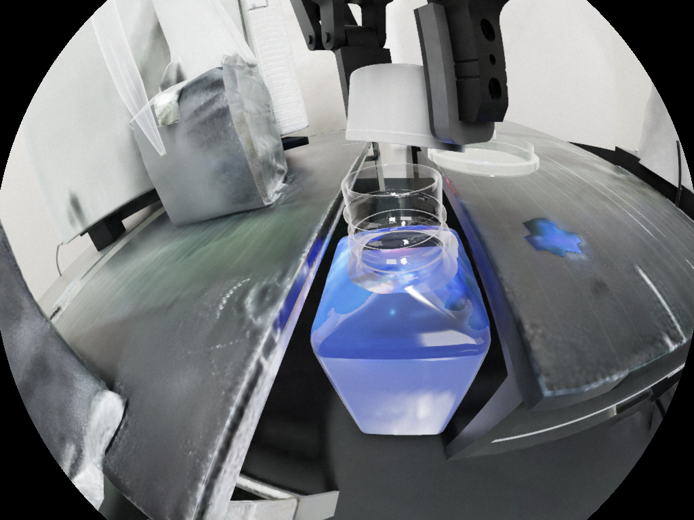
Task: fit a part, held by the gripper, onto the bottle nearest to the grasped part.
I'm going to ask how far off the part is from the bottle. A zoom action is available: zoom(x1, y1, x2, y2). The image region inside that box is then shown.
zoom(320, 30, 520, 230)
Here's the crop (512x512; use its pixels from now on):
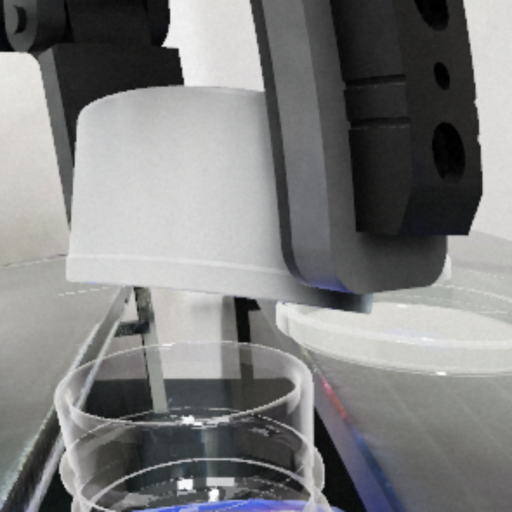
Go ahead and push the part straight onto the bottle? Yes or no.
No. Swing the part's top 11 degrees to the left and 9 degrees toward the viewer, pivoting on its leading end. Move the part 6.1 mm to the left and 8.1 mm toward the viewer. Then slide it straight on.
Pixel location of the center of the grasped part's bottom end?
[219, 291]
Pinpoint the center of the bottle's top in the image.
[182, 372]
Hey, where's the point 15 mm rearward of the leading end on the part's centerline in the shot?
[226, 184]
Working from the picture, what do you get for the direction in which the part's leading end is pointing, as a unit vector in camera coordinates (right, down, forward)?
[-0.03, 0.87, 0.49]
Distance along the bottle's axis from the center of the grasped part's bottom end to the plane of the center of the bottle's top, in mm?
8.8 mm
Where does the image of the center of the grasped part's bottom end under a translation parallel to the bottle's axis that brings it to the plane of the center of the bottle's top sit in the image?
[225, 351]
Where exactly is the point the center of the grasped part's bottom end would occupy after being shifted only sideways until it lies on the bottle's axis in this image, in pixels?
[173, 307]
